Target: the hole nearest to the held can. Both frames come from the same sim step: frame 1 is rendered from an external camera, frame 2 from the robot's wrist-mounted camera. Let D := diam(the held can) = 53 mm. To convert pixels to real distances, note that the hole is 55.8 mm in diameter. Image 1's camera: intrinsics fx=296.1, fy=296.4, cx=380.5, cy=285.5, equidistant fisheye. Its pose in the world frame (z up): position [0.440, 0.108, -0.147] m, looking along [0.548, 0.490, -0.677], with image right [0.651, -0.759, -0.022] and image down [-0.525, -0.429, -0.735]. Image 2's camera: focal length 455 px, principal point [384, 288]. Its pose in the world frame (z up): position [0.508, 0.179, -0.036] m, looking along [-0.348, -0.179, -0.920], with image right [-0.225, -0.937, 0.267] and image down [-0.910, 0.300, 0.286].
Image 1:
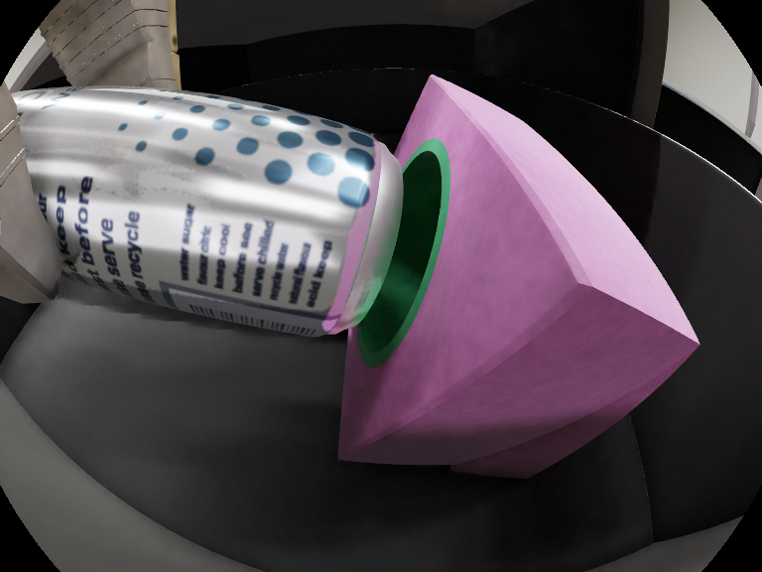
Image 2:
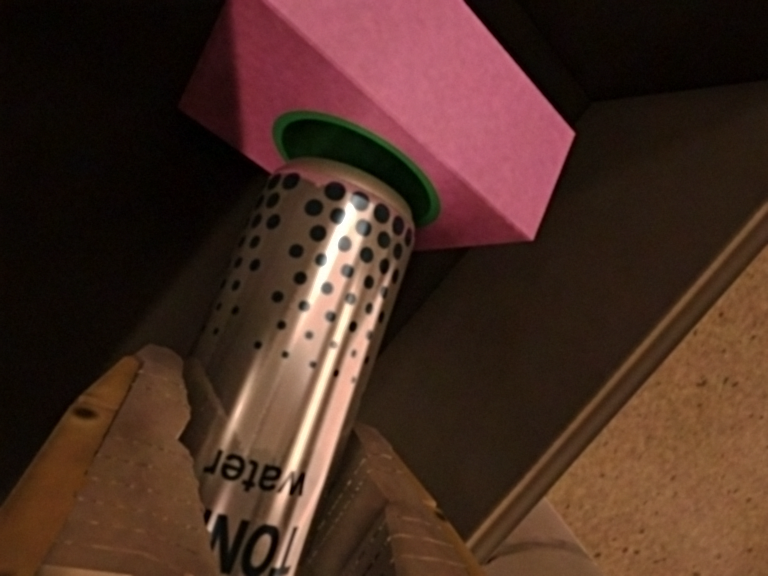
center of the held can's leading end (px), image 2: [347, 195]
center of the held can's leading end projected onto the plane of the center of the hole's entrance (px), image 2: [357, 177]
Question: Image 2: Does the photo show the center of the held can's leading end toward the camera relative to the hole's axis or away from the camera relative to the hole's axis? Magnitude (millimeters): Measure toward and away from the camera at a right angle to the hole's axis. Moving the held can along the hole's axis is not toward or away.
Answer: 0.5 mm toward
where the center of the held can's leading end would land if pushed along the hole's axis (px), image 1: [392, 248]
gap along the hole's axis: 7.4 mm
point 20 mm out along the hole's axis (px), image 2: [329, 226]
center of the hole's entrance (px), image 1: [391, 249]
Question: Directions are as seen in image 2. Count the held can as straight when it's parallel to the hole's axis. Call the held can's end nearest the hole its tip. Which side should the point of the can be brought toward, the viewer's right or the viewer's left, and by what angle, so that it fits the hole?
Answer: The viewer's right, 6°
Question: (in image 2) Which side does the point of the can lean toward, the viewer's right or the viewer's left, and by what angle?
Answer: The viewer's left, 6°
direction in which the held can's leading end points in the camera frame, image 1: [0.92, 0.20, 0.34]
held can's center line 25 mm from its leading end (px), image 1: [272, 218]
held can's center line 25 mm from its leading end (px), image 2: [321, 262]
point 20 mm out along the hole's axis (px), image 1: [319, 229]
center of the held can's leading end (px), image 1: [366, 241]
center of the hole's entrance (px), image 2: [355, 177]
